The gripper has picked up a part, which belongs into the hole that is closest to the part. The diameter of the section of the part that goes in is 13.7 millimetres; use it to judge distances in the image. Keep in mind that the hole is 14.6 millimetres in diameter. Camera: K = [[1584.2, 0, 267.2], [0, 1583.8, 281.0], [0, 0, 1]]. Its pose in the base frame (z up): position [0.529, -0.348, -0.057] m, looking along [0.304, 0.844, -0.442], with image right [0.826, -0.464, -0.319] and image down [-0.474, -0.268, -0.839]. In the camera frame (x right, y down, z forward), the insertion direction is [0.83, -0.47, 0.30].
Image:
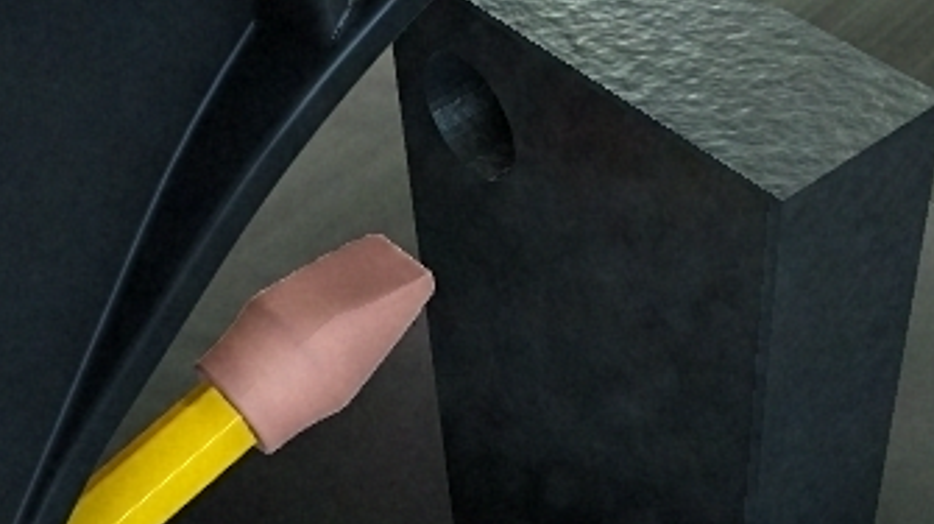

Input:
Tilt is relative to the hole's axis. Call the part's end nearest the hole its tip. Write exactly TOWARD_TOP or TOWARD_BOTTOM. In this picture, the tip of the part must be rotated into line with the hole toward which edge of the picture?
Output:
TOWARD_BOTTOM
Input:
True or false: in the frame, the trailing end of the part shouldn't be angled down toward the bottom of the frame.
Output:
True
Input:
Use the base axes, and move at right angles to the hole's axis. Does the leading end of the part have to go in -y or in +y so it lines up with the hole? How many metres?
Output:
0.005 m +y
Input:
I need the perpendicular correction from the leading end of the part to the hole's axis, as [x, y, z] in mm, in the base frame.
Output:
[0.0, 4.8, 7.7]
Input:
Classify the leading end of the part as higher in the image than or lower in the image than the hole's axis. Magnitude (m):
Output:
0.009 m lower
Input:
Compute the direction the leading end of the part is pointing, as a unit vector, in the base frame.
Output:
[0.98, -0.02, 0.21]
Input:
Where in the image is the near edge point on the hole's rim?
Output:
(497, 97)
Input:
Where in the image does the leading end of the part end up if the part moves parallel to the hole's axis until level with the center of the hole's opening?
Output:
(515, 193)
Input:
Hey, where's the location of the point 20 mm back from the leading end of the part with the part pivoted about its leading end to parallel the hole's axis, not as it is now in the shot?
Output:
(238, 356)
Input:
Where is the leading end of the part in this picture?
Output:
(408, 256)
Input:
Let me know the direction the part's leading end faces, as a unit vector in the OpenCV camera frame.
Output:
[0.75, -0.64, 0.19]
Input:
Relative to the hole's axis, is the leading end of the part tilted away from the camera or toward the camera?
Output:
Toward
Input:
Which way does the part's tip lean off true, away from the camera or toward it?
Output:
Toward
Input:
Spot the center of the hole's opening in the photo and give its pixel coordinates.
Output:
(468, 116)
